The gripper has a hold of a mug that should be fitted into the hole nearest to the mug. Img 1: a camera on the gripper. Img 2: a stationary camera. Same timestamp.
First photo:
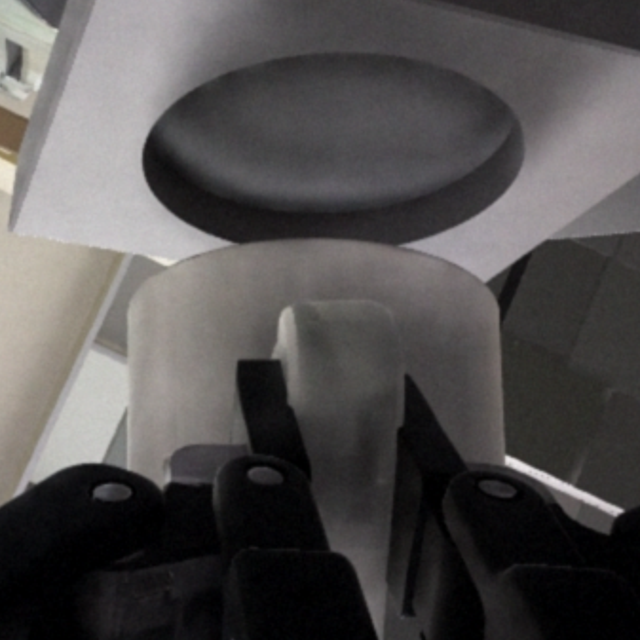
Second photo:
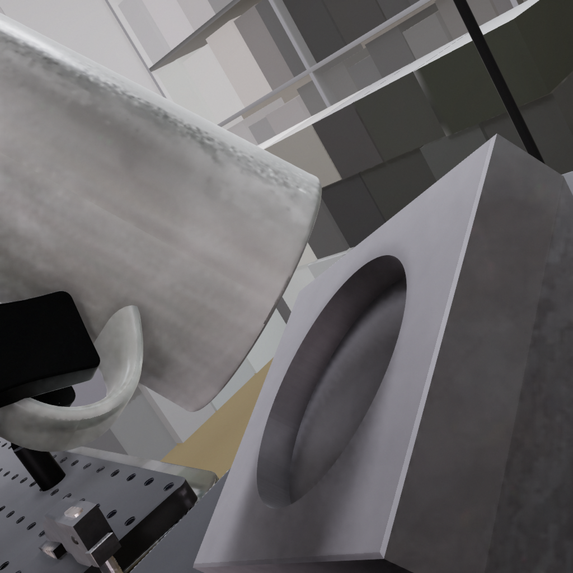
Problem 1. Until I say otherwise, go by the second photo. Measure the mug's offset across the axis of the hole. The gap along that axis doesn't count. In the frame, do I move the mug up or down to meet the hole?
down
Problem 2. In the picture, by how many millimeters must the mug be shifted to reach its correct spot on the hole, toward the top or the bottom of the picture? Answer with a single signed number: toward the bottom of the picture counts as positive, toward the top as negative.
+12.5 mm
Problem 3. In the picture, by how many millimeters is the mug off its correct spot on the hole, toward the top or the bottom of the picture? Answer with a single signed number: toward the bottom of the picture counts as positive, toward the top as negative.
-12.5 mm
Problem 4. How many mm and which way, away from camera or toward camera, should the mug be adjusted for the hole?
6.7 mm toward the camera.
